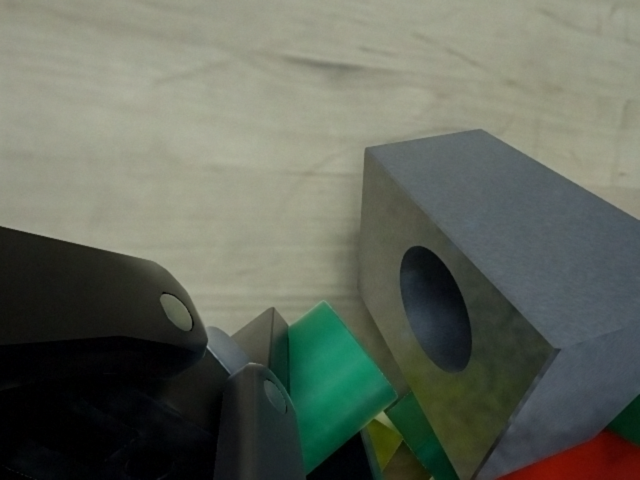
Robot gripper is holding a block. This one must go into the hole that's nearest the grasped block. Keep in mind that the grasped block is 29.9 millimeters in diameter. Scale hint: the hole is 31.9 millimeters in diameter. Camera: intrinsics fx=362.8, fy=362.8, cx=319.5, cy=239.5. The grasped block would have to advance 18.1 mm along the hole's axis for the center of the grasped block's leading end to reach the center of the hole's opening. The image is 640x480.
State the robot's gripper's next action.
Swing the block's back end 22 deg toward the top of the picture and 12 deg toward the viewer, pivoting on its leading end. Move the block 4.2 mm toward the top of the picture and 8.0 mm toward the viewer. Then slide it straight in.

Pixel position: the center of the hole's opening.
(430, 308)

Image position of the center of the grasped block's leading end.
(359, 346)

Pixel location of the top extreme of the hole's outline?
(409, 248)

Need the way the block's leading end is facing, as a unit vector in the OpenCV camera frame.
[0.79, -0.60, 0.11]

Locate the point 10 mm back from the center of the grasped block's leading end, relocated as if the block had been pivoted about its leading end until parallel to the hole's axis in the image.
(322, 356)

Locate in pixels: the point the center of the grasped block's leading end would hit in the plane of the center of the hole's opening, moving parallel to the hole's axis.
(422, 327)
